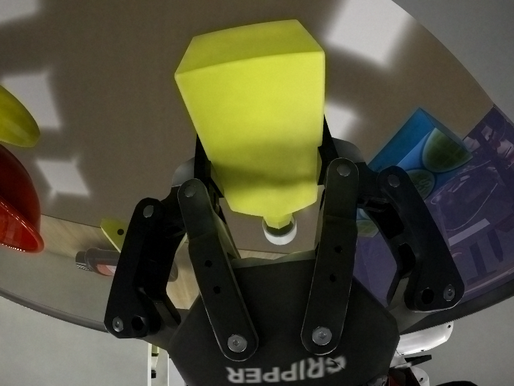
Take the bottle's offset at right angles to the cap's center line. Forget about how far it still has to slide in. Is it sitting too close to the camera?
No
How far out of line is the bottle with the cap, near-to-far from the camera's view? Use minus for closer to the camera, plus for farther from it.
+1.7 mm
